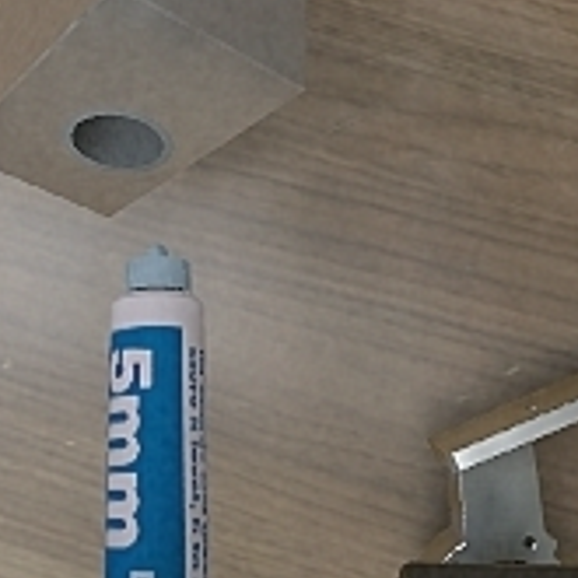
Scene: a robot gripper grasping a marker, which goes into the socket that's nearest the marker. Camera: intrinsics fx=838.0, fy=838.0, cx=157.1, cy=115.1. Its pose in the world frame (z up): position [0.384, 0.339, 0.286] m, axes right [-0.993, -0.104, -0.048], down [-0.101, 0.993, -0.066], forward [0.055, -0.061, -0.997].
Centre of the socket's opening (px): (117, 142)
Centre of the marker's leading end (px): (158, 244)
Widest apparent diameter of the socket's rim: 93 px
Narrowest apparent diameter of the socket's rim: 51 px
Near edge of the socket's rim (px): (119, 115)
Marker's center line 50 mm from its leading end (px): (157, 526)
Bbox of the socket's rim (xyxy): [71, 114, 163, 167]
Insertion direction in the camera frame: [0.10, -0.81, 0.58]
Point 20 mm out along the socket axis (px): (105, 218)
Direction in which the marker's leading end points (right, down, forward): [0.00, -0.90, 0.43]
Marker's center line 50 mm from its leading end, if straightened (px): (126, 519)
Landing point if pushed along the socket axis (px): (172, 116)
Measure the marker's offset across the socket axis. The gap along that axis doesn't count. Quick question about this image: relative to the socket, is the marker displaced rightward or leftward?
It's displaced rightward.
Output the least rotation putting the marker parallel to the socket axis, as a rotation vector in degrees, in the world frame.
[10, 3, -5]
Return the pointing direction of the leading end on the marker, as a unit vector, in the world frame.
[0.11, -0.92, -0.37]
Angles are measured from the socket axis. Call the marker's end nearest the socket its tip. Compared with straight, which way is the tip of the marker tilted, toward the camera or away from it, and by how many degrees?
Toward the camera, 10.0°
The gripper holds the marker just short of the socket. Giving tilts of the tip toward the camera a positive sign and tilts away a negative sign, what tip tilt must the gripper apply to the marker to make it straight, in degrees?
-10.0°
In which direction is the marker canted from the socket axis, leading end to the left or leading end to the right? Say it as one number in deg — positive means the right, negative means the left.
-6.6
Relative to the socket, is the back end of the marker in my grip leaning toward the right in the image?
Yes
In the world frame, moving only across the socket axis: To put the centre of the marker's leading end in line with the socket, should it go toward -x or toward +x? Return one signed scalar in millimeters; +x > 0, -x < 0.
+13
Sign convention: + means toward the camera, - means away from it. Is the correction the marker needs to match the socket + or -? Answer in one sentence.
The correction is -.
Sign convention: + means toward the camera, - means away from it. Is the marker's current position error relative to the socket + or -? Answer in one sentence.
The error is +.
